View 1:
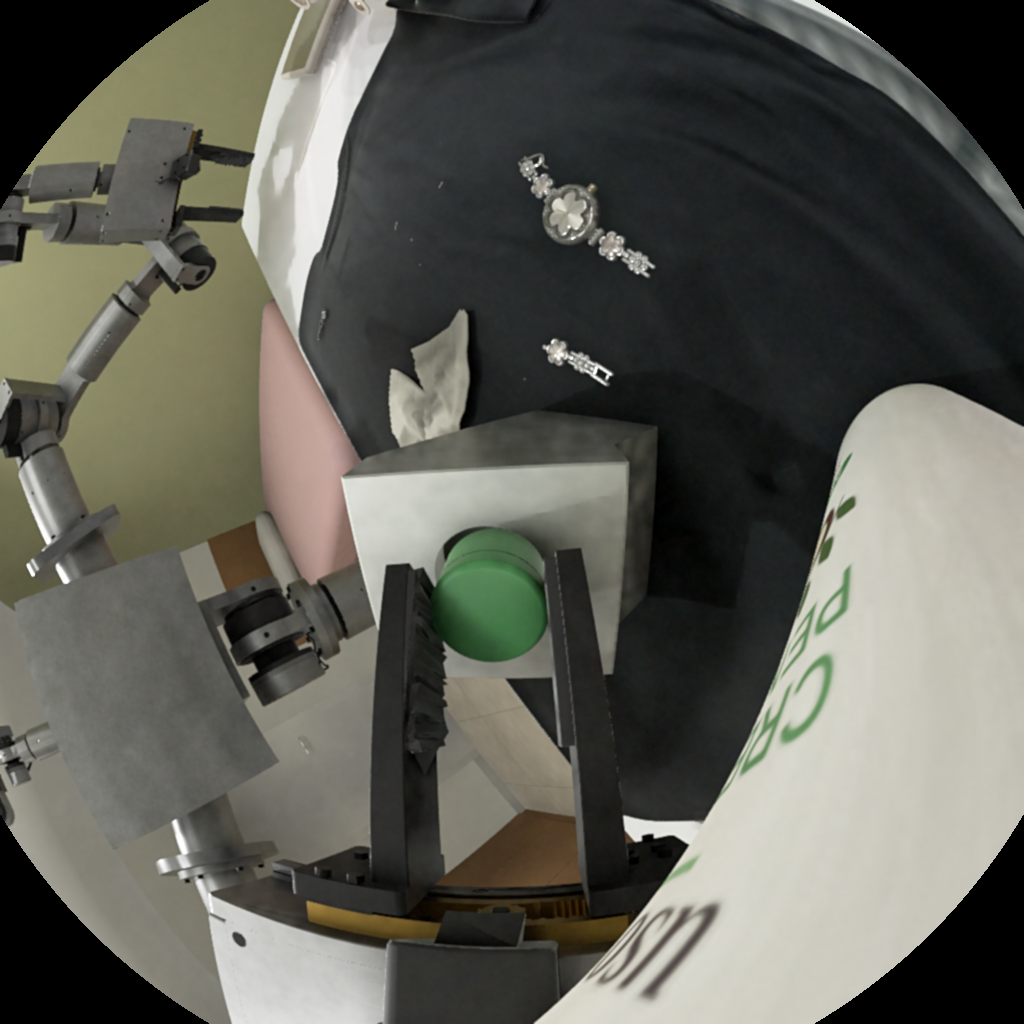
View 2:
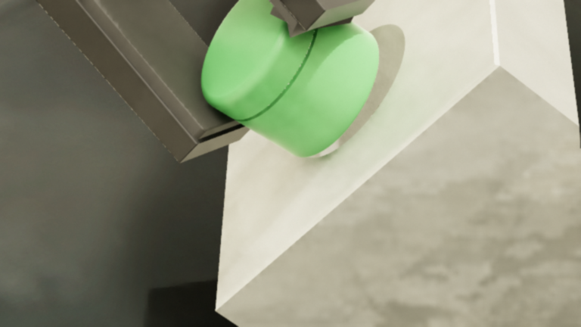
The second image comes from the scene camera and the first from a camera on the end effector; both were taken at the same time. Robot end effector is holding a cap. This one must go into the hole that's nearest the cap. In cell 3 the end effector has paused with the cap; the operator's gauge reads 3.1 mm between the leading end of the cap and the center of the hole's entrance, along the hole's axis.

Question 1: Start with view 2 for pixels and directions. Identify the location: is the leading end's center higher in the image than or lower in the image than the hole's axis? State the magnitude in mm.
lower, 3.2 mm
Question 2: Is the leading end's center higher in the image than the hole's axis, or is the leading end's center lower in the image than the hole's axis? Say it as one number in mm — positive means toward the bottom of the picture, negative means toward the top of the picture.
3.2
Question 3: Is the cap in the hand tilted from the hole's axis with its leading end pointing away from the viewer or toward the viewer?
away
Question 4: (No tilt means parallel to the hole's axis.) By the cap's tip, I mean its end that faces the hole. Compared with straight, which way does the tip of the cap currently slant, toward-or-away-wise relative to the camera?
Away from the camera
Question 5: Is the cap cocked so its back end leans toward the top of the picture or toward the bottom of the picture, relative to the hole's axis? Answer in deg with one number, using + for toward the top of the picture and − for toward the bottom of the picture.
-4
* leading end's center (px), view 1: [494, 576]
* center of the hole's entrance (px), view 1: [487, 575]
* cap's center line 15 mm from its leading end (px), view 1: [491, 598]
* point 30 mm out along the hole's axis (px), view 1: [477, 633]
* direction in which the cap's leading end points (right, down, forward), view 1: [0.03, -0.28, 0.96]
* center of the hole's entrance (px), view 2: [350, 90]
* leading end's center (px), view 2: [332, 94]
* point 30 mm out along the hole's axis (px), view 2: [248, 15]
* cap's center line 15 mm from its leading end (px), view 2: [280, 62]
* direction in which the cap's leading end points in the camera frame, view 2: [0.76, 0.46, 0.46]
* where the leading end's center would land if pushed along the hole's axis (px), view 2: [342, 102]
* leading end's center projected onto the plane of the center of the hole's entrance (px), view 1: [495, 571]
